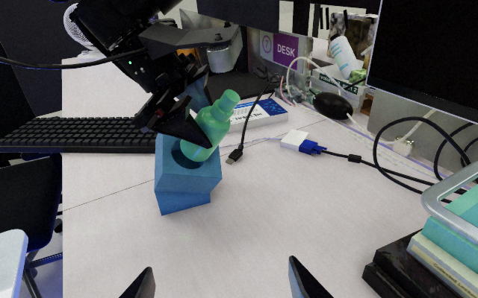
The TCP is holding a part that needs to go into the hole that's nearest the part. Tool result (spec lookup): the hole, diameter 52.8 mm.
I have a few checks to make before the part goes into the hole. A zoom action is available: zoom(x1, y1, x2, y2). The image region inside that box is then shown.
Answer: zoom(160, 60, 270, 170)
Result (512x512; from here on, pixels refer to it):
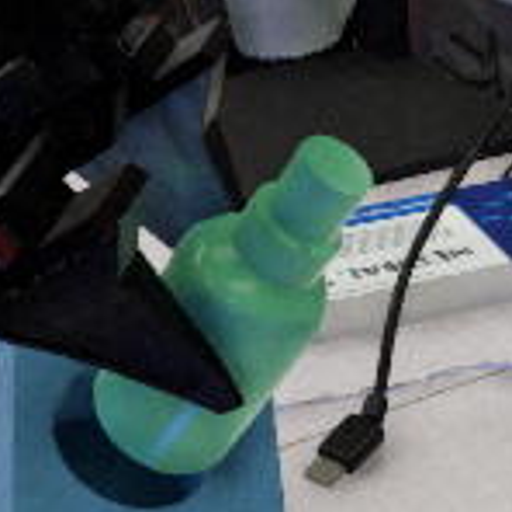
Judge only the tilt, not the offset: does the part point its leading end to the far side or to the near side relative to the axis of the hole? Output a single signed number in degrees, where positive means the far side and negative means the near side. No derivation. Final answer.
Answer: -8
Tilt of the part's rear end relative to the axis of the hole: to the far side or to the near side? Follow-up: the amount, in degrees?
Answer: 8 deg to the far side
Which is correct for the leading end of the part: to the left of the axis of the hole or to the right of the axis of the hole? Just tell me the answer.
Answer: Right
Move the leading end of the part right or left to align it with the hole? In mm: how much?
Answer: 4 mm left
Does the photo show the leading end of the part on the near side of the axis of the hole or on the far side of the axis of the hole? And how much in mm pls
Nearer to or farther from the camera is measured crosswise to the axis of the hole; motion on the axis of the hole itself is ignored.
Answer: 7 mm to the far side
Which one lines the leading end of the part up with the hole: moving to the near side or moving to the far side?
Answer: Near side
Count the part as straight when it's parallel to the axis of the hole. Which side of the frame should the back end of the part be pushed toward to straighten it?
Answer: Left
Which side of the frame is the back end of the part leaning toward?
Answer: Right
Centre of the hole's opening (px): (136, 433)
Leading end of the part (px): (161, 414)
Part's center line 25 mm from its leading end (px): (195, 366)
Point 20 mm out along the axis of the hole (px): (155, 400)
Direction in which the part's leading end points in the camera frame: [-0.51, 0.58, 0.63]
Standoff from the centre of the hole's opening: 6 mm
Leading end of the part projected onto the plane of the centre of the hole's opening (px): (155, 424)
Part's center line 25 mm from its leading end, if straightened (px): (186, 371)
